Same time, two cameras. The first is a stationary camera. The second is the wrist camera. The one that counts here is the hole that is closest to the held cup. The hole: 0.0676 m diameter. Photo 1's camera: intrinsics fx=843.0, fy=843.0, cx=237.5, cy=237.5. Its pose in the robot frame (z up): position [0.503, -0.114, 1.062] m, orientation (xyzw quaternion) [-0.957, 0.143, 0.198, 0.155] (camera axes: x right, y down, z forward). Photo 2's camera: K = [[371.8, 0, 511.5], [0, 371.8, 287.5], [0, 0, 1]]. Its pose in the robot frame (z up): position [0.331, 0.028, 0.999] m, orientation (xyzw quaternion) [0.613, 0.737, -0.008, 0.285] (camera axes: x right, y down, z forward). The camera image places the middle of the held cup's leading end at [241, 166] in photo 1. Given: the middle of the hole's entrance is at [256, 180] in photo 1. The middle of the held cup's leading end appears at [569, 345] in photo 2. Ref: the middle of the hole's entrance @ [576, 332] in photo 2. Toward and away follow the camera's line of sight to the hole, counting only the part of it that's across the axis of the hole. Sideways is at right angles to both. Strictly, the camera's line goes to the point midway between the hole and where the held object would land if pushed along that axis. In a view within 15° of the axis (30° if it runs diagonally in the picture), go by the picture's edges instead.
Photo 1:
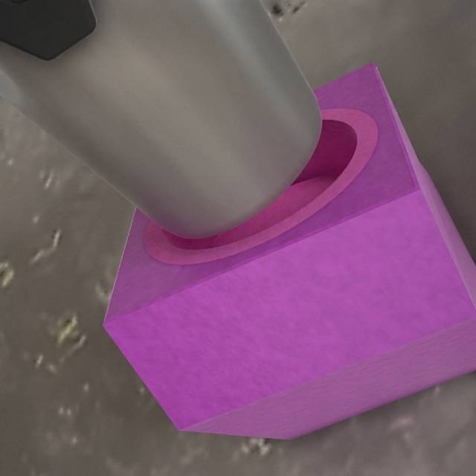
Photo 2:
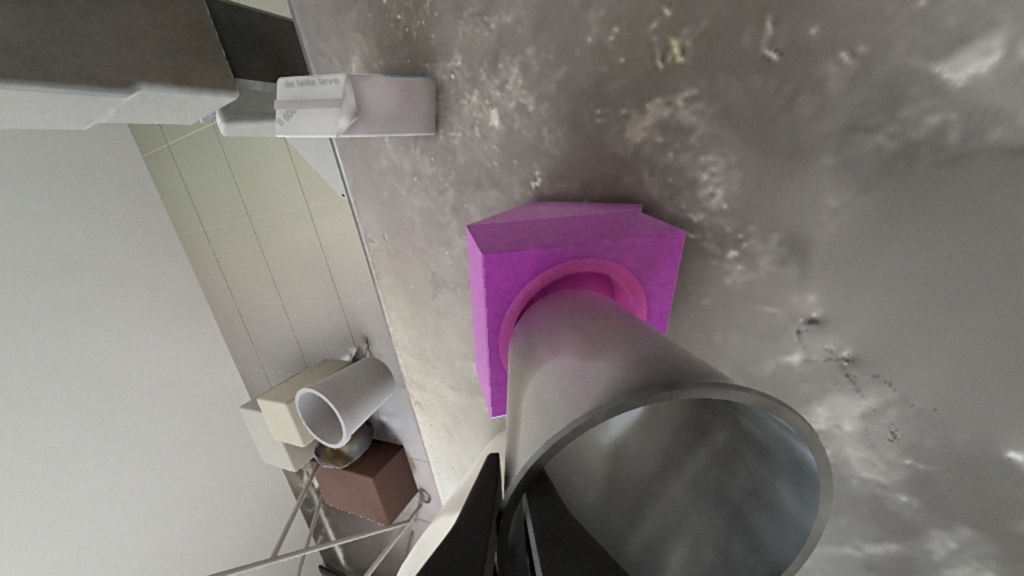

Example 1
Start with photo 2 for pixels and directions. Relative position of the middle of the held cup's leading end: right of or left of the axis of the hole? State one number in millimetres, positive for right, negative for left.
-6.1
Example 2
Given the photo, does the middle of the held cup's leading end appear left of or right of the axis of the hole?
Left
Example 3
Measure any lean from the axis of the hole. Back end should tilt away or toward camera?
away
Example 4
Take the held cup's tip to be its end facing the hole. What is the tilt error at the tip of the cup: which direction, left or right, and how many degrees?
Right, 4°
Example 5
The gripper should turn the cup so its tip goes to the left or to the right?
So the tip goes to the left.
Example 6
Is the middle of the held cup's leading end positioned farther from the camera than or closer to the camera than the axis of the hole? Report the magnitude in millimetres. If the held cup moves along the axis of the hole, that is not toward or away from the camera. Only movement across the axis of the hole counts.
4.4 mm closer
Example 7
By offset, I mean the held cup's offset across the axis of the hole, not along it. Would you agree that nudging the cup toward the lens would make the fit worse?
Yes
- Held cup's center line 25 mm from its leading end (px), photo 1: [191, 107]
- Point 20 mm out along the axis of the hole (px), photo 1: [226, 127]
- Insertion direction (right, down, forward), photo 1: [0.46, 0.78, 0.43]
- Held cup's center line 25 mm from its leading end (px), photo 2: [583, 372]
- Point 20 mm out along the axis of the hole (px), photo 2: [593, 355]
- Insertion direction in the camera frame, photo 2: [-0.26, -0.42, 0.87]
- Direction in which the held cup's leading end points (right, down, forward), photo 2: [-0.09, -0.31, 0.95]
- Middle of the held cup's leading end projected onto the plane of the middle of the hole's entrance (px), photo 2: [562, 334]
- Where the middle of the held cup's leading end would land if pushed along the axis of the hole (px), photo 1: [255, 191]
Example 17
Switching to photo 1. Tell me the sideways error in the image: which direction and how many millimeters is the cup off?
Left, 1.9 mm
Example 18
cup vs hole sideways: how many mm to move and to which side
1.9 mm, right
